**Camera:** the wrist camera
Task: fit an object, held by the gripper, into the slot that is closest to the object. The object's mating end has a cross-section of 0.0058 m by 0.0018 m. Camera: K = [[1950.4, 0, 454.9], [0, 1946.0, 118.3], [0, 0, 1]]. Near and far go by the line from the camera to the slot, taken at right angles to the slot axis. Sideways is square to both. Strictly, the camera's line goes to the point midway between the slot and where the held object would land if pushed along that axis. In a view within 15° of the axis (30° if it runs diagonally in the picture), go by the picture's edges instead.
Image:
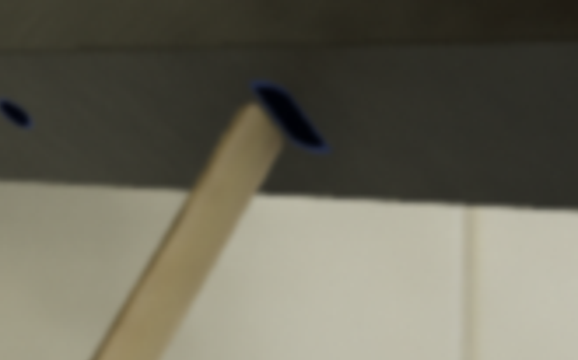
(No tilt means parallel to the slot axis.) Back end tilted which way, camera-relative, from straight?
Toward the camera.

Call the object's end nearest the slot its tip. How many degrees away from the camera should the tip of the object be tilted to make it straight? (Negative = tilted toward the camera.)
-5°

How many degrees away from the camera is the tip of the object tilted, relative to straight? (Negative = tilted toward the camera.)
5°

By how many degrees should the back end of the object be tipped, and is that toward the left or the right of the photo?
3°, toward the left.

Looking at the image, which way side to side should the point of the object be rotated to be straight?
Right

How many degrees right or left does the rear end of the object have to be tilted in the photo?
3° left.

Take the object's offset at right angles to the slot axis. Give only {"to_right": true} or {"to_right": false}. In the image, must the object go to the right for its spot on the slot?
{"to_right": true}

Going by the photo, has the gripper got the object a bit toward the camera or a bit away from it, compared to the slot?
A bit toward the camera, 2 mm.
